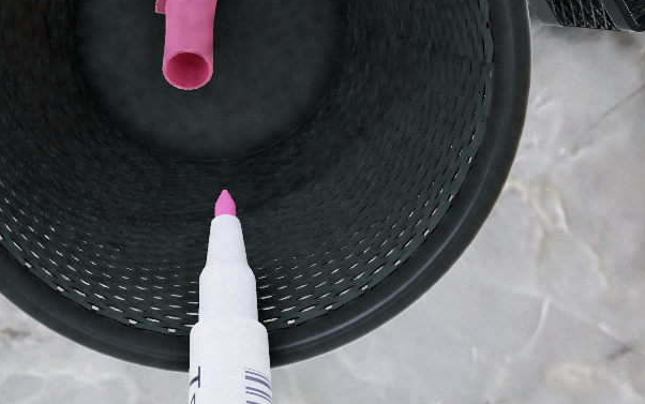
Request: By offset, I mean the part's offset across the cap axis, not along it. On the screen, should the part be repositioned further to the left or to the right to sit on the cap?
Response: It should be repositioned further to the left.

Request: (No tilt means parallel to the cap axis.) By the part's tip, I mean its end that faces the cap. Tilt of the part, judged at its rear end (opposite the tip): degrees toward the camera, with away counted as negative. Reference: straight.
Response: -7°

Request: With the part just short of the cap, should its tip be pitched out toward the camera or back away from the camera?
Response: Back away from the camera
